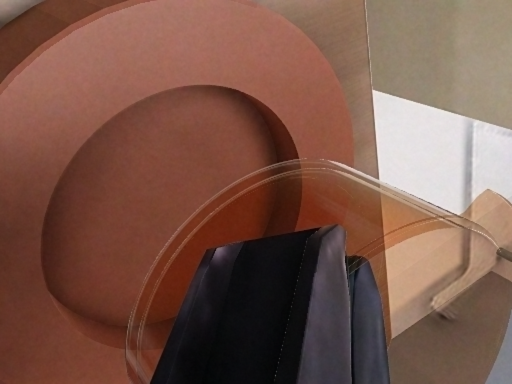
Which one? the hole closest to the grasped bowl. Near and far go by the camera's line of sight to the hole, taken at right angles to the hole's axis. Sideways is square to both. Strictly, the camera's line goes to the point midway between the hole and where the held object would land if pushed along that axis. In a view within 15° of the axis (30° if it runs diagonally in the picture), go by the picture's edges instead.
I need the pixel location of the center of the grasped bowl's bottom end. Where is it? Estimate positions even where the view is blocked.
[269, 301]
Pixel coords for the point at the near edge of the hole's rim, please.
[89, 137]
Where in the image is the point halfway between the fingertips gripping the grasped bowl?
[303, 256]
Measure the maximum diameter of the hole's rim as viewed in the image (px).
294 px
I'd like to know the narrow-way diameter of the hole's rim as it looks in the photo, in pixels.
229 px
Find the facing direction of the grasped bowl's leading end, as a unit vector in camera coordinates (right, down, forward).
[-0.56, -0.39, 0.73]
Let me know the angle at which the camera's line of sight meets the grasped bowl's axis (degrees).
51.0°
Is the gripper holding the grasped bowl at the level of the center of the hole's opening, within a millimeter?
No
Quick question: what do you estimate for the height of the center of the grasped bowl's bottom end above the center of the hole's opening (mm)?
35 mm
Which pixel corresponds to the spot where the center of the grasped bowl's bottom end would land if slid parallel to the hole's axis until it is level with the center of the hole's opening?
[202, 241]
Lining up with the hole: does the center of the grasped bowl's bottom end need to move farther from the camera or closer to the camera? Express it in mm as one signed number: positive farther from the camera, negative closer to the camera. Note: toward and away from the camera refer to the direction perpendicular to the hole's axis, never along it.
-8
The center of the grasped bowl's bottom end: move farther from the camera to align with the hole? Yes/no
No
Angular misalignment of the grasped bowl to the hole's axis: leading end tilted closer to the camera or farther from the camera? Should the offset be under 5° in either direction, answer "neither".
neither
